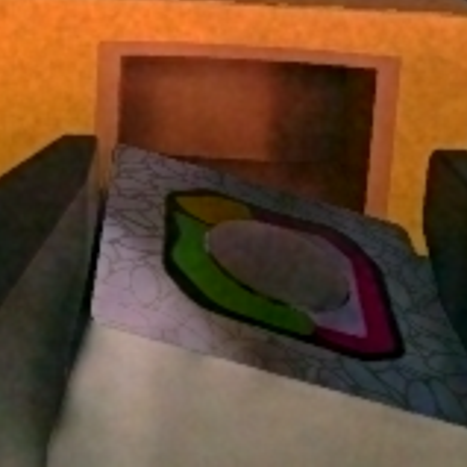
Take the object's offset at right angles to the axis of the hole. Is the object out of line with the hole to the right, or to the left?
left
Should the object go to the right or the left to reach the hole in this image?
The right
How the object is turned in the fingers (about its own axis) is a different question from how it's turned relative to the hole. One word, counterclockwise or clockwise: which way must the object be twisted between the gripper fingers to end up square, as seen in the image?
counterclockwise
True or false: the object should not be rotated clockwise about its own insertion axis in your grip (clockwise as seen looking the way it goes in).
True
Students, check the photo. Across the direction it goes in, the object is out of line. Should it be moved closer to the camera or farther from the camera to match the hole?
Closer
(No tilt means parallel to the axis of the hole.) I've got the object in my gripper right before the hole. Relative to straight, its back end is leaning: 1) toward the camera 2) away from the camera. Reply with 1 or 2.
2
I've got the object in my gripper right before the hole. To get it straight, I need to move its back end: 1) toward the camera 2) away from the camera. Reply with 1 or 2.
1
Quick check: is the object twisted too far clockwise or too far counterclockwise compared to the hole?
clockwise
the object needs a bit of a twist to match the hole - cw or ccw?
ccw
